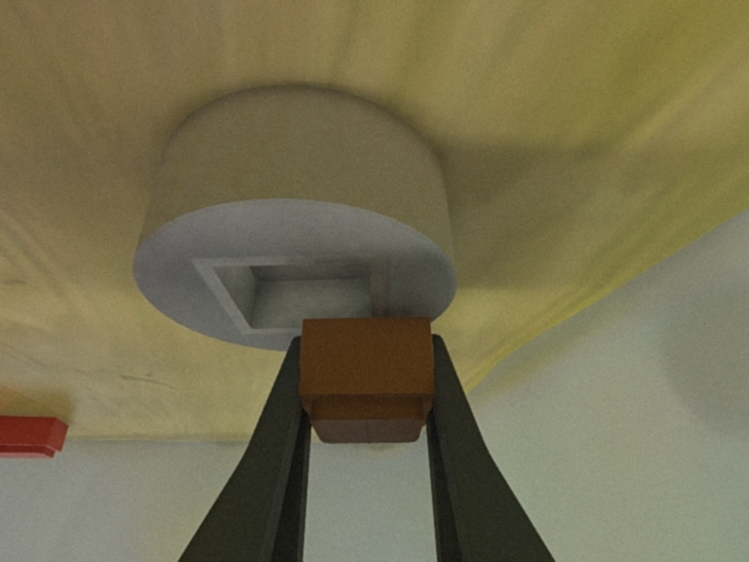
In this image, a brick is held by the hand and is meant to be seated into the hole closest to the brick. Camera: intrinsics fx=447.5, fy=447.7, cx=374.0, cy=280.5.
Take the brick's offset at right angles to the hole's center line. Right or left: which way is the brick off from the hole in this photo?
It's off to the right.
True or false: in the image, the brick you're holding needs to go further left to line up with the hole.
True
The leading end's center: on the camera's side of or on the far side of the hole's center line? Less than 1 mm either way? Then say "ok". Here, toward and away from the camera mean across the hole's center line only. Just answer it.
far side
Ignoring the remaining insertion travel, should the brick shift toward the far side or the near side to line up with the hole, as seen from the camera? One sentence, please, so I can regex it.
It should shift toward the near side.
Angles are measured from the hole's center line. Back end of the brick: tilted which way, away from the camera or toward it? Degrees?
Toward the camera, 2°
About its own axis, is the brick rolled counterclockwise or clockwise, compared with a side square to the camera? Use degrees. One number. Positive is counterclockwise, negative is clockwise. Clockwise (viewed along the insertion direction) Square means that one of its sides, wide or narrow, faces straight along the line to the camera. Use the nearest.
2
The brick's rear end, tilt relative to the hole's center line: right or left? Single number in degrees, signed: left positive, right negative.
1
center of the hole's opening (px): [302, 300]
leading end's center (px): [368, 343]
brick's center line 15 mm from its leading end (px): [368, 396]
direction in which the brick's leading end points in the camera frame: [-0.01, -0.86, 0.52]
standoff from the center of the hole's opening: 2.7 mm
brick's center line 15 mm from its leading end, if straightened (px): [369, 396]
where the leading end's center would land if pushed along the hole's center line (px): [367, 334]
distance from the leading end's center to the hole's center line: 26.9 mm
